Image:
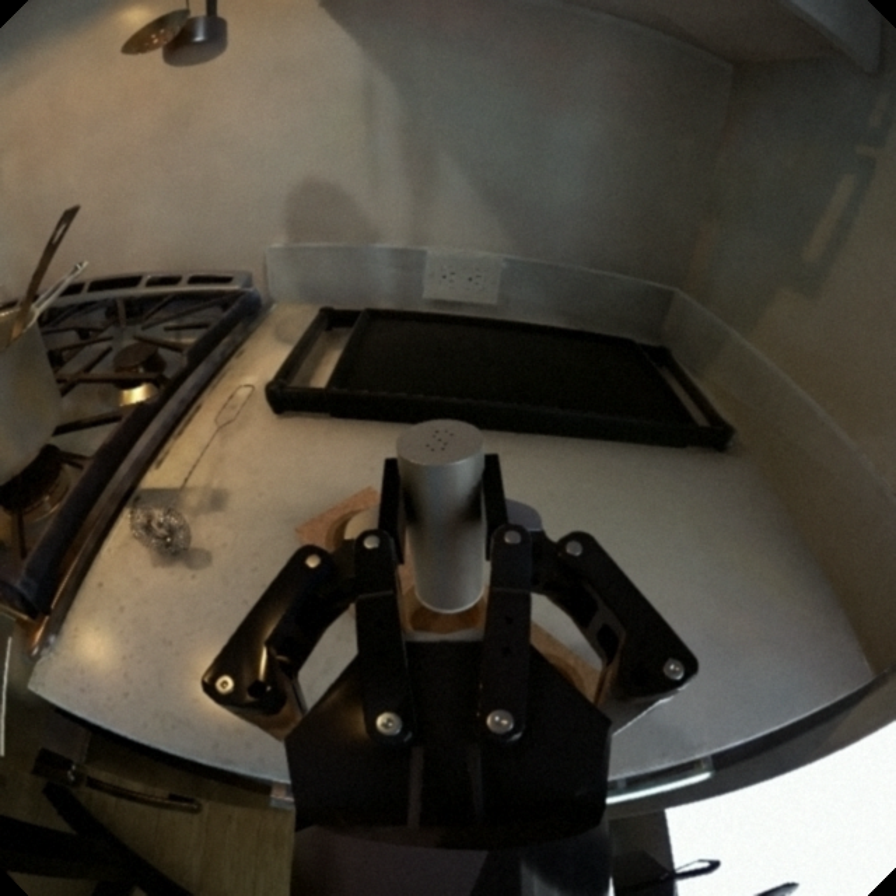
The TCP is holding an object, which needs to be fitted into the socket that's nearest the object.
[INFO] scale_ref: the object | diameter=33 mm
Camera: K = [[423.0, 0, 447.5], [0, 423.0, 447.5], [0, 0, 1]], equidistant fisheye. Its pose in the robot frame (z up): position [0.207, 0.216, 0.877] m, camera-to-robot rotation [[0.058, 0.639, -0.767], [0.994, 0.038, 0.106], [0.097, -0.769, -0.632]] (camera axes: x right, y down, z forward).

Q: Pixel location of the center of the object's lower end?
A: (449, 585)
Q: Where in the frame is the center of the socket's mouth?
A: (444, 613)
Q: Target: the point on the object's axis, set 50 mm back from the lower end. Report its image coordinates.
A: (443, 505)
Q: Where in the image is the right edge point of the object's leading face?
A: (484, 588)
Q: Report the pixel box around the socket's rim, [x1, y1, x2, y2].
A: [407, 583, 479, 645]
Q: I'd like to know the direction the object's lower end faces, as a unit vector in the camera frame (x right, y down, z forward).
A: [0.05, 0.85, 0.52]
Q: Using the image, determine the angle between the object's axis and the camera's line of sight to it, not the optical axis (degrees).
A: 40°
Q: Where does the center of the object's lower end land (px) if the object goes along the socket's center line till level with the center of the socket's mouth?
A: (443, 616)
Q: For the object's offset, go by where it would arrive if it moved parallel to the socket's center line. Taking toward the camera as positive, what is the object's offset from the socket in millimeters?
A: 2.3 mm
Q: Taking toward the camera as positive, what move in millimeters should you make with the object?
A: -2.3 mm
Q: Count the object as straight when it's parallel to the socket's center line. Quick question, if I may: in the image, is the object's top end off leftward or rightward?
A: It is off 9° leftward.
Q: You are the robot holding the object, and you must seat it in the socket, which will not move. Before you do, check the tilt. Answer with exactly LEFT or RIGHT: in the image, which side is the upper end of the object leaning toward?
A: LEFT
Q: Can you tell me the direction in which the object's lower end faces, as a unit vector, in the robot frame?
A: [0.14, 0.13, -0.98]
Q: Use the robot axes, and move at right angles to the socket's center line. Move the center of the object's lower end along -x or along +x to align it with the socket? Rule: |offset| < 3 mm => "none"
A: none
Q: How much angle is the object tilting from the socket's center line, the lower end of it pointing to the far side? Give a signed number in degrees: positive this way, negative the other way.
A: -7
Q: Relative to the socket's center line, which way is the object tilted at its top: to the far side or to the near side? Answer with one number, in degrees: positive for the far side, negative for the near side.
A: 7
